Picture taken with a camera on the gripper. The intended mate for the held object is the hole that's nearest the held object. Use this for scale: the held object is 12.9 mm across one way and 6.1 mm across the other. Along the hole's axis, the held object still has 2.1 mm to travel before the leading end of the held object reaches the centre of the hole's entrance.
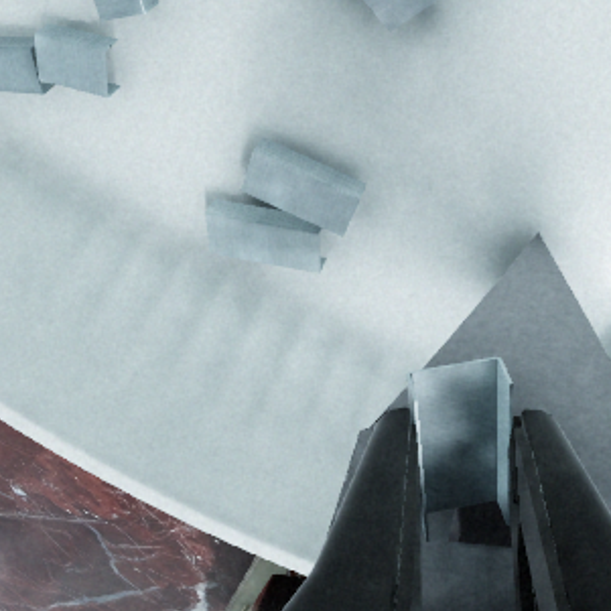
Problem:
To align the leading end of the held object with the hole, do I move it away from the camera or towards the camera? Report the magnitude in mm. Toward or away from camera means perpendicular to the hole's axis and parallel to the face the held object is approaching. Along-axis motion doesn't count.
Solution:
0.4 mm away
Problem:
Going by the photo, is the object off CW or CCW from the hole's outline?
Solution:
It's off 22° CCW.
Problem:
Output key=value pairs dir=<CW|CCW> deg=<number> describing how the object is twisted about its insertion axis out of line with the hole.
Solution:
dir=CCW deg=22
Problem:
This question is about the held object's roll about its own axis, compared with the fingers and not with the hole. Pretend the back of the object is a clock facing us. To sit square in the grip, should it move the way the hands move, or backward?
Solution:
It should move the way the hands move, 11°.
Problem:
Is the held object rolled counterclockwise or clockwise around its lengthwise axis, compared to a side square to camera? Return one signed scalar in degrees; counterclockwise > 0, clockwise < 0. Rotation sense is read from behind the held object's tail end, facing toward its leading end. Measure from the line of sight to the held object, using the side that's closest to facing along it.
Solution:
12
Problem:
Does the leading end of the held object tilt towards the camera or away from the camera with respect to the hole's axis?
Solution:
towards
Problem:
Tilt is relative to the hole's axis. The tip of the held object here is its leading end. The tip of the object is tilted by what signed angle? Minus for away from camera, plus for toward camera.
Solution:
+10°
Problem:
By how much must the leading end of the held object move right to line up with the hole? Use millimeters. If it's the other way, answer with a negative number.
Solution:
6.0
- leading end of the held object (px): [463, 519]
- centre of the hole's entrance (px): [502, 522]
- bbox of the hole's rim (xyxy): [448, 494, 555, 550]
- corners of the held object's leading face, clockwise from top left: [418, 512], [499, 497], [509, 525], [426, 541]
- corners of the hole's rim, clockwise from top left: [457, 494], [555, 503], [550, 550], [448, 541]
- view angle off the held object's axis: 39°
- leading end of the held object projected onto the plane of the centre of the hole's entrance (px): [464, 525]
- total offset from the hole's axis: 6.0 mm
